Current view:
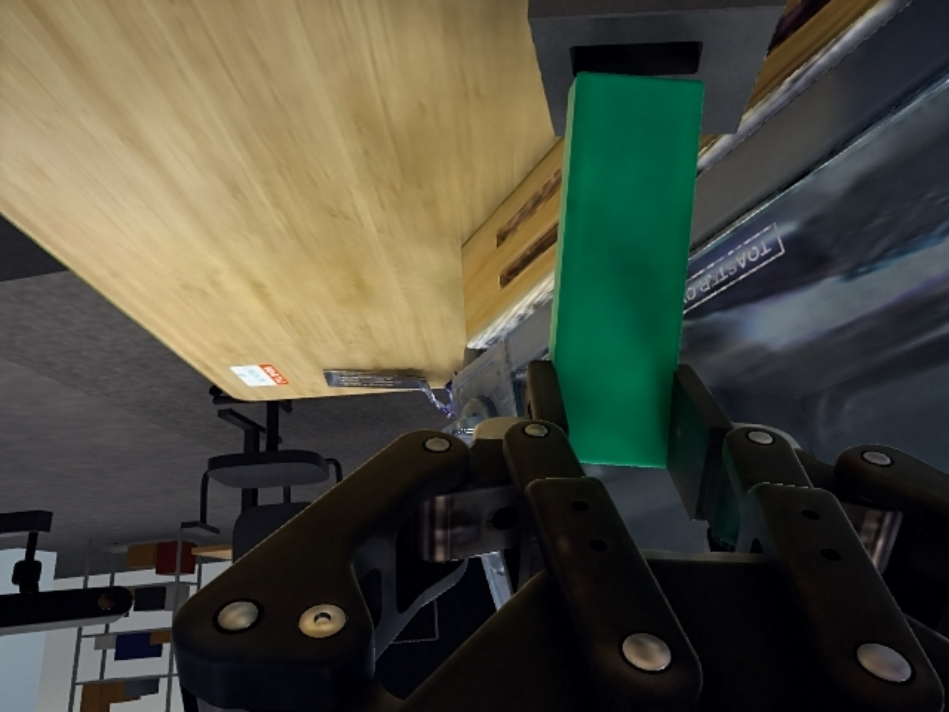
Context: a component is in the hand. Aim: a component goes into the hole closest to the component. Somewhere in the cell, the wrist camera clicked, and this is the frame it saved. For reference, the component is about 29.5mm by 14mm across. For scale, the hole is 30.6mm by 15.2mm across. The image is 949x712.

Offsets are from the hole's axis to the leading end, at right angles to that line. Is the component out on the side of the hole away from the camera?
No
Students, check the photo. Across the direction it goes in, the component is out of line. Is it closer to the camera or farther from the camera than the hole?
Closer
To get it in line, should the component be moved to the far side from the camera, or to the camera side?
To the far side from the camera, 3.8 mm.
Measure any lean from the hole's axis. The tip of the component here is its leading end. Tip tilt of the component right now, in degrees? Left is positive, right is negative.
-2°
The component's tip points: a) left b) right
b
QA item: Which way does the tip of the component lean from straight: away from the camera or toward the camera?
The tip leans 10° toward the camera.
